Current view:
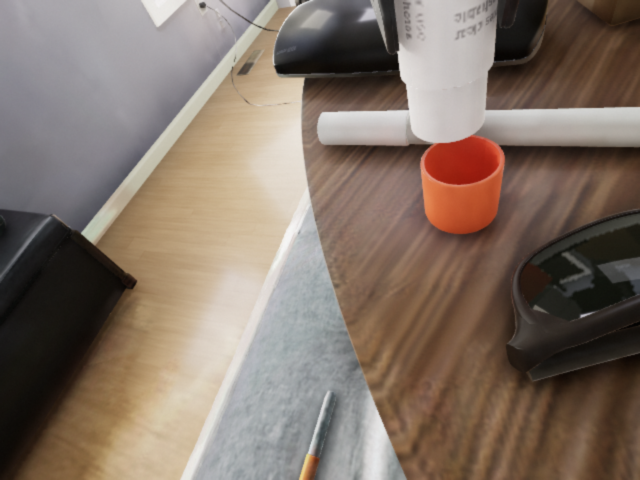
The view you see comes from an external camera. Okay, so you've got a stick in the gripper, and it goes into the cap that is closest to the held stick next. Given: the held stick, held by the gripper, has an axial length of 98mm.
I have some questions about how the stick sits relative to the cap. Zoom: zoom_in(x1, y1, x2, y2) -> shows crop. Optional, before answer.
zoom_in(330, 0, 620, 290)
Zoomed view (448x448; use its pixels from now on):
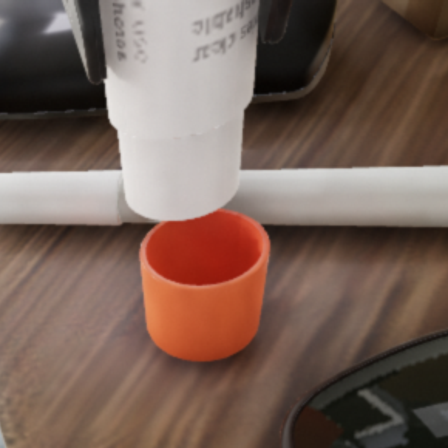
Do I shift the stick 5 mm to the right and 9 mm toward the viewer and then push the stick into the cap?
Yes. It's already straight, so go ahead.
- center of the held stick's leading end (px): (180, 186)
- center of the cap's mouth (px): (202, 246)
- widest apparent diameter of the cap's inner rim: 119 px
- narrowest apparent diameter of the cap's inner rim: 73 px
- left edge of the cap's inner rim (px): (145, 250)
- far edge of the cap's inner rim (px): (202, 211)
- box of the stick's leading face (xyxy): [125, 156, 239, 220]
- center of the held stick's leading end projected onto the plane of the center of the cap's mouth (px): (180, 220)
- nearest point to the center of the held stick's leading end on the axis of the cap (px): (203, 212)
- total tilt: 1°
